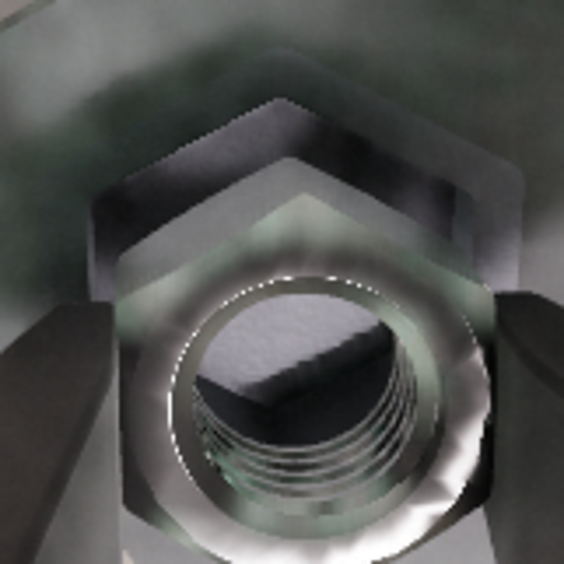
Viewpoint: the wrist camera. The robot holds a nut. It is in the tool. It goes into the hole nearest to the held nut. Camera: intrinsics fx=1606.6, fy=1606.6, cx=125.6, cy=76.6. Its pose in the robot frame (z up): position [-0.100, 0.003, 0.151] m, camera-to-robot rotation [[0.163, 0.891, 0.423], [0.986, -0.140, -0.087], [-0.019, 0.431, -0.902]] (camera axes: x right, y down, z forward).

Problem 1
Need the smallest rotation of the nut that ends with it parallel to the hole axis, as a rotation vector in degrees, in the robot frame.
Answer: [3, 15, 0]

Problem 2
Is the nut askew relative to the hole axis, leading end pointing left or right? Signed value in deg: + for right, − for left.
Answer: -3

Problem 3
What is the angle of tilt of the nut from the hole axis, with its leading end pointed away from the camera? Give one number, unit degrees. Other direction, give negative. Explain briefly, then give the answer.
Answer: Leading end at (288, 341)
10 mm back along its center line: (303, 394)
If it were straight, that would be at (299, 431)
The difference has a component of 32.8 px closer to the camera
At about 12.72 px/mm, that's 32.8 / 12.72 = 2.6 mm
Its back end leans asin(2.6 / 10) = 15° that way, so its leading end points farther from the camera
Answer: 15

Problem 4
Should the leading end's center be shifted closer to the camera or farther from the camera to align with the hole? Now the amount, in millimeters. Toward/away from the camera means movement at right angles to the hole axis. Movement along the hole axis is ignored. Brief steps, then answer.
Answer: Leading end at (288, 341), hole at (279, 293)
Gap along the axis ≈ 5.7 mm
Pushed straight in, it lands at (282, 295)
Its miss has a component of 2.4 px farther from the camera
Scale that way ≈ 11.57 px/mm
Offset = 2.4 / 11.57 = 0.2 mm
Answer: Closer, 0.2 mm

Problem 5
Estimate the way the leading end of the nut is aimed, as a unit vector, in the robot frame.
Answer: [0.26, -0.06, -0.96]

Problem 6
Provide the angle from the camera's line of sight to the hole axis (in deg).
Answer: 33°

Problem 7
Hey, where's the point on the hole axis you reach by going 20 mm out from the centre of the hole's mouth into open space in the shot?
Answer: (301, 473)

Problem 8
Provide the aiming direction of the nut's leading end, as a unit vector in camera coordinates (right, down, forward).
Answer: [0.00, -0.18, 0.98]

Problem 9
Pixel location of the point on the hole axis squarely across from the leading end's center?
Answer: (284, 338)
